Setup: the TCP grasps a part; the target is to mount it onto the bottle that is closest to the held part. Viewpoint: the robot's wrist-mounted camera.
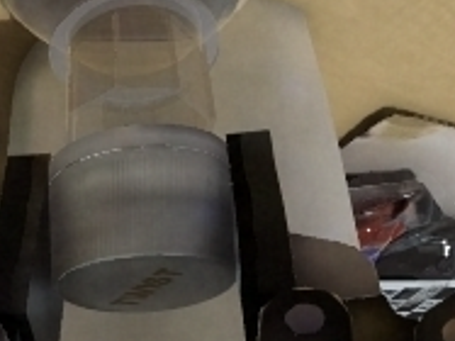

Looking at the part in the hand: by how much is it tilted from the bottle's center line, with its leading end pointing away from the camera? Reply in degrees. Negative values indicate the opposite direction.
-10
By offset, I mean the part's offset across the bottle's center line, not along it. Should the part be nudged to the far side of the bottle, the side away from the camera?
No
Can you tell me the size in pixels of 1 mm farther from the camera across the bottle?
3.6
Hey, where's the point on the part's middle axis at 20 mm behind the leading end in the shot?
[147, 278]
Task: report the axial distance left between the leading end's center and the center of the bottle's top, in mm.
4.7 mm
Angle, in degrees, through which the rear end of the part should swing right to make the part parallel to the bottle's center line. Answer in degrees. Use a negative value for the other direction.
0
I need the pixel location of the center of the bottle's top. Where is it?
[139, 135]
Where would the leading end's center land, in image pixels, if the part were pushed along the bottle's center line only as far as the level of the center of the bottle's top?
[138, 147]
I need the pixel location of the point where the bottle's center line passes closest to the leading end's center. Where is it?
[141, 156]
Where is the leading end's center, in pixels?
[140, 169]
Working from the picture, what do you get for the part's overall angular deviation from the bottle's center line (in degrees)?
10 degrees
